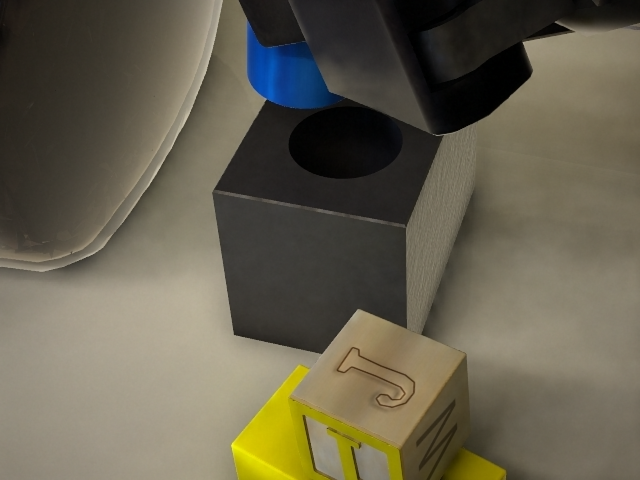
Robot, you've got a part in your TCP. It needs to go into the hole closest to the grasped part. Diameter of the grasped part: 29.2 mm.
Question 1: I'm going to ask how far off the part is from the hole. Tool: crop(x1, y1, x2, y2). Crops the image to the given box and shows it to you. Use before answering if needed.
crop(170, 0, 520, 350)
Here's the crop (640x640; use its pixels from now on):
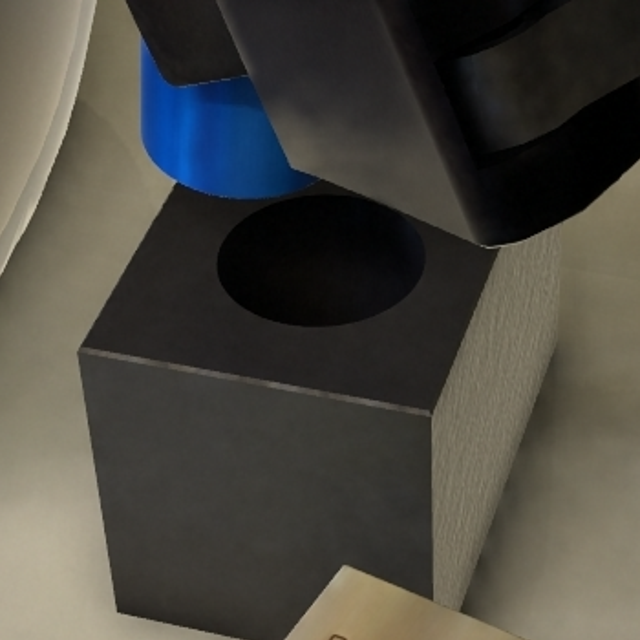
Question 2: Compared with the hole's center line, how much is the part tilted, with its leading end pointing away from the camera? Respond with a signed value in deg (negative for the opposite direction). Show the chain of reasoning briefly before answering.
If it were straight, the part would be seen about 54° from end-on
It's seen about 52° from end-on
Its rear end leans 54 - 52 = 2° towards the camera, so its leading end points away from the camera
Answer: 2
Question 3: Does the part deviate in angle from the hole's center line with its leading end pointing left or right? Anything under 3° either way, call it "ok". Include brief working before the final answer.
Leading end at (243, 135)
10 mm back along its center line: (246, 78)
If it were straight, that would be at (238, 77)
The difference has a component of 7.0 px right
At about 7.18 px/mm, that's 7.0 / 7.18 = 1.0 mm
Its rear end leans asin(1.0 / 10) = 6° that way, so its leading end points left
Answer: left
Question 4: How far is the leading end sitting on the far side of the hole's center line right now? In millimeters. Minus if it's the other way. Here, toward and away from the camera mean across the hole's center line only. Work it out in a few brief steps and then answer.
Leading end at (243, 135), hole at (320, 258)
Gap along the axis ≈ 21.2 mm
Pushed straight in, it lands at (252, 251)
Its miss has a component of 11.6 px away from the camera
Scale that way ≈ 4.26 px/mm
Offset = 11.6 / 4.26 = 2.7 mm
Answer: 2.7
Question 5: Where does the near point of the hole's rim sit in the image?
(326, 327)
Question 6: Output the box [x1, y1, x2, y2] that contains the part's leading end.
[141, 73, 345, 201]
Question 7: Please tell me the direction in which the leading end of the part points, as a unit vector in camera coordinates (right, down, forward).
[-0.04, 0.70, 0.72]
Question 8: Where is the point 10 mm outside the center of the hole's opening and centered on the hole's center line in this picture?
(318, 205)
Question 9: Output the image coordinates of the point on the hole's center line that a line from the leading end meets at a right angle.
(314, 142)
